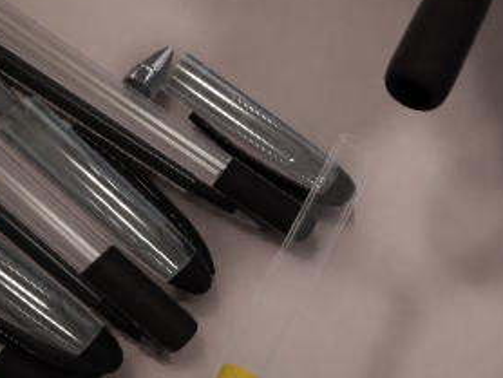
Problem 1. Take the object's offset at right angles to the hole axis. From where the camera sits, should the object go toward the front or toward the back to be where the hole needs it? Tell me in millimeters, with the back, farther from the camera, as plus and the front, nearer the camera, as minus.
+1.7 mm
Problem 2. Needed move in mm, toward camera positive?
-1.7 mm
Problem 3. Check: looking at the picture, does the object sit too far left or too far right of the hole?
Too far left
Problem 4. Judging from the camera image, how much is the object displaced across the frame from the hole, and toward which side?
3.0 mm toward the left
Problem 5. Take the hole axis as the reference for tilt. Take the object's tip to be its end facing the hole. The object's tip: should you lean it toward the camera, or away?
away
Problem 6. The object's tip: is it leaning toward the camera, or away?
toward
